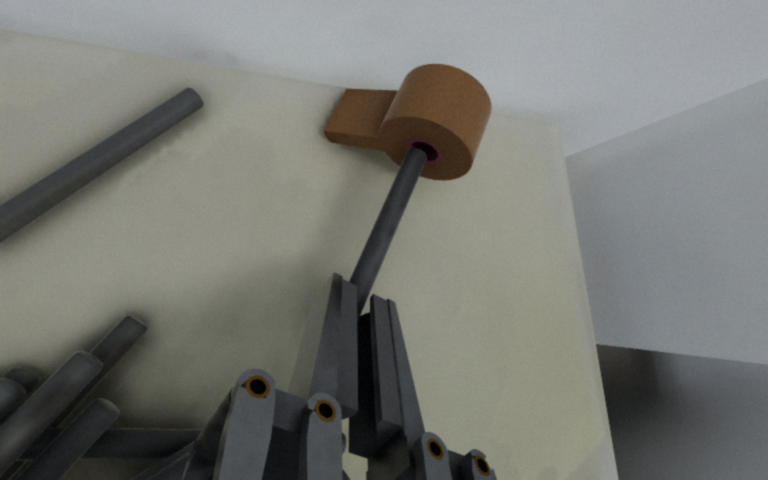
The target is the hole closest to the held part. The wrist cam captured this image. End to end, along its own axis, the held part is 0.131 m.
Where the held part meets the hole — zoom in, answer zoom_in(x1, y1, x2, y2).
zoom_in(370, 120, 470, 220)
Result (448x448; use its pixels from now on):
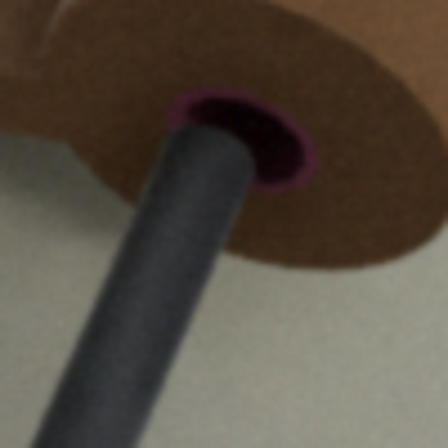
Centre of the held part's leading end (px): (214, 146)
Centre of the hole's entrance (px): (241, 142)
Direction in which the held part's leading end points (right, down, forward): [0.38, -0.88, 0.28]
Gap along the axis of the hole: 1.9 mm
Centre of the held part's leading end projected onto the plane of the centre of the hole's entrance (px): (219, 134)

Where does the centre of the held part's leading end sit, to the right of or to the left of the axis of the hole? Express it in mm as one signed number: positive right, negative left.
-2.7

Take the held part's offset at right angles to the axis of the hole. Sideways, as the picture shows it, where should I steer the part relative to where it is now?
Further right

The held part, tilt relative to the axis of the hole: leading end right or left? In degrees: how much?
0°

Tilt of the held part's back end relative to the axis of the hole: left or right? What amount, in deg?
0°

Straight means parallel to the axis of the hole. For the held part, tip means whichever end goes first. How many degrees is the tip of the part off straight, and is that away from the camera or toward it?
2°, toward the camera

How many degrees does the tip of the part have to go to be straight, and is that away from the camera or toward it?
2°, away from the camera
